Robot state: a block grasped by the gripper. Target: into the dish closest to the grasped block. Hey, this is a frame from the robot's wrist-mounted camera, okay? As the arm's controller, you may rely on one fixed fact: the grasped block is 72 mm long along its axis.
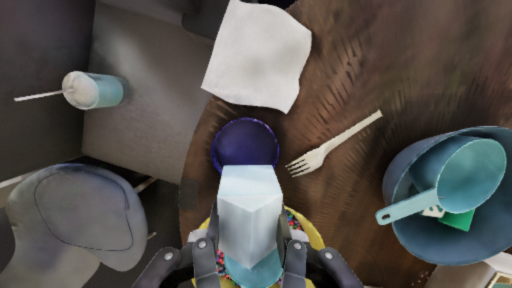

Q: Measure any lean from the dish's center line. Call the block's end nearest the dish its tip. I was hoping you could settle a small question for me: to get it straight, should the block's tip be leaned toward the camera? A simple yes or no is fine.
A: No
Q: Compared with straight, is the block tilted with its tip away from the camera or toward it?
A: It's tilted with its tip toward the camera.
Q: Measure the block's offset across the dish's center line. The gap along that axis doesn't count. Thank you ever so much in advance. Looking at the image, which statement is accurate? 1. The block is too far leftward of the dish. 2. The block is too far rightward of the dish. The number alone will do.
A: 2
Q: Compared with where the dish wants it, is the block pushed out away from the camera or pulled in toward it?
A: Pushed out
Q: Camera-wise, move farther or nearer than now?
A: Nearer
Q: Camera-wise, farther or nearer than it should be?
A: Farther
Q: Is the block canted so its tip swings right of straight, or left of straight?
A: Left
